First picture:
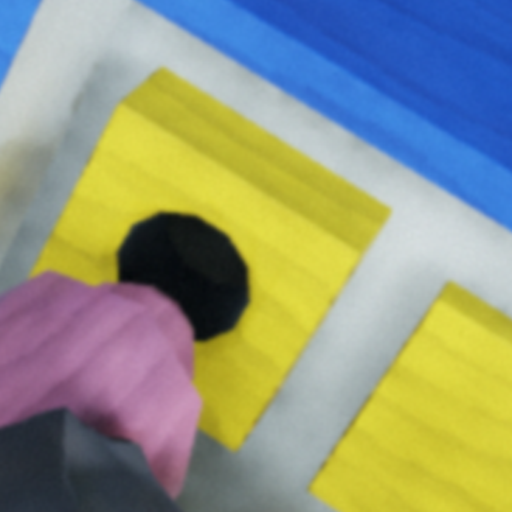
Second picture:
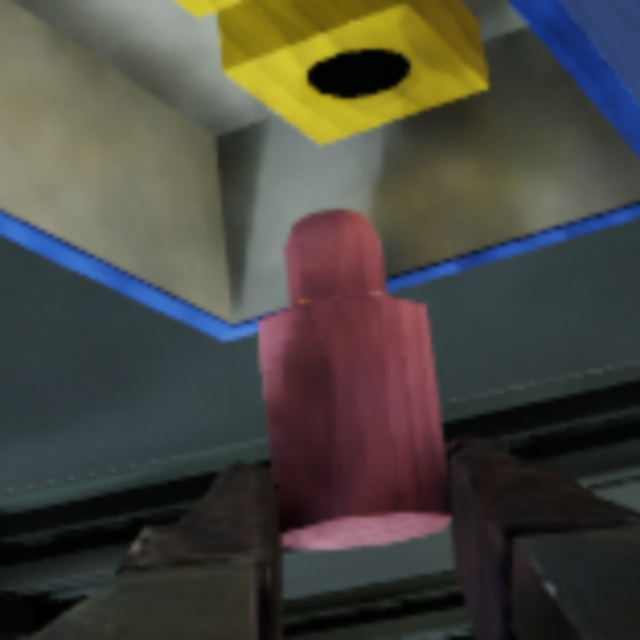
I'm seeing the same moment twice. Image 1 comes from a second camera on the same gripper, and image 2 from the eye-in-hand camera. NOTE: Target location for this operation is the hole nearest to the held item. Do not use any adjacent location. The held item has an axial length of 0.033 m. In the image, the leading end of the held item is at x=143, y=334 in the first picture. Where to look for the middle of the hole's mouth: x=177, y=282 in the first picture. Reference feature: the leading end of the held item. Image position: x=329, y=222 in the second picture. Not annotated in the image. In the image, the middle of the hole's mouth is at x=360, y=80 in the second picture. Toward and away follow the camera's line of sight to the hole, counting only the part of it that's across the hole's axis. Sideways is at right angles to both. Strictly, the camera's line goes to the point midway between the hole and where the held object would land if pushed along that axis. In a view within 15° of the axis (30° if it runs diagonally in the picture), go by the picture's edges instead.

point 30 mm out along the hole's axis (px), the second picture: x=395, y=337

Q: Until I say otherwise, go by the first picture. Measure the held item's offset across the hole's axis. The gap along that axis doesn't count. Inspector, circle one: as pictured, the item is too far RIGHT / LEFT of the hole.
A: Right

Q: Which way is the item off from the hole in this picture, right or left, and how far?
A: Right, 1 mm
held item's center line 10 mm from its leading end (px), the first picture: x=83, y=390
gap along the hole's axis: 16 mm

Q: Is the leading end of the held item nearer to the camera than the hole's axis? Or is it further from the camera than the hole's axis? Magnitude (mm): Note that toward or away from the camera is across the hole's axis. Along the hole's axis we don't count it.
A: 5 mm nearer

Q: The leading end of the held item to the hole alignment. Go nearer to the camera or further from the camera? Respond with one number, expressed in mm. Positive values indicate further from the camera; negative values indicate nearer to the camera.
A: 5

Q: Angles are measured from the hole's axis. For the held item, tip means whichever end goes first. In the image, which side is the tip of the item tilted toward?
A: Right
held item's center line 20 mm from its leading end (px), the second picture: x=350, y=406
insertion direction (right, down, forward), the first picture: [0.44, -0.37, 0.82]
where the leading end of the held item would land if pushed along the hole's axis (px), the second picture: x=312, y=89
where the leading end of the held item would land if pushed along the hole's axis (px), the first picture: x=221, y=246
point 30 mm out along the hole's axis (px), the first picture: x=14, y=464

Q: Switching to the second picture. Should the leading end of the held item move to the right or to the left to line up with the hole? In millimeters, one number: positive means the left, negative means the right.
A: -5

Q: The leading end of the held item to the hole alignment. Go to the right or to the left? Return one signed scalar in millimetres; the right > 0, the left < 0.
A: 5
